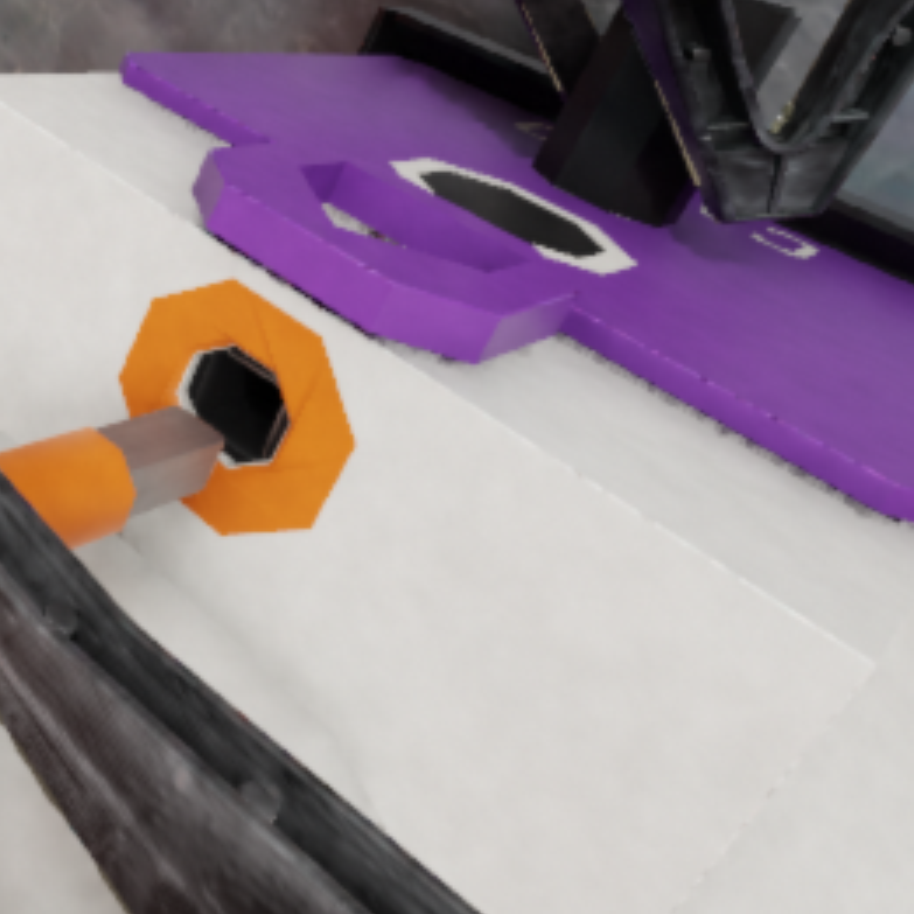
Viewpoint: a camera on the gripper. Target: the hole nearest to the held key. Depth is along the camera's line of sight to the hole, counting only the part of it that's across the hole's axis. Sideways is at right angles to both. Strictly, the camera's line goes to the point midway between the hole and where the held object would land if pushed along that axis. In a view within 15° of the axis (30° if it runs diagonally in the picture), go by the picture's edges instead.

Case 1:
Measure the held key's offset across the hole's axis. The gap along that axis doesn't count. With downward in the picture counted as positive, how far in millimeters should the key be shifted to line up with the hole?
-3.0 mm

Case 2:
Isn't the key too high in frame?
No

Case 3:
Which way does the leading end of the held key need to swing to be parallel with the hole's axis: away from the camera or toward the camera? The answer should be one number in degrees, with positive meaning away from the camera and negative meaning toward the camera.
0.9

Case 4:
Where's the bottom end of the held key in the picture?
[201, 442]

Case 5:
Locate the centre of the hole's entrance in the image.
[227, 408]

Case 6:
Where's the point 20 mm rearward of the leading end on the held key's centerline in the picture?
[103, 476]

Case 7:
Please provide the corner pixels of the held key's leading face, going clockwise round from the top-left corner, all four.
[189, 405], [232, 436], [214, 479], [172, 448]

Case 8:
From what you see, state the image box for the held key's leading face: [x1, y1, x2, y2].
[172, 405, 232, 479]

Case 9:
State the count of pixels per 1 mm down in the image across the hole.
8.0

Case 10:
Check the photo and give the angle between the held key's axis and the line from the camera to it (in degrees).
37.4

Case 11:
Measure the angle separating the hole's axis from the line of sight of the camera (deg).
35.0

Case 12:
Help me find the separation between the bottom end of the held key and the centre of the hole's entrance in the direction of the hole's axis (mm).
4.5

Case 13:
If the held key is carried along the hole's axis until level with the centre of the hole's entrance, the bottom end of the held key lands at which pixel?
[221, 435]
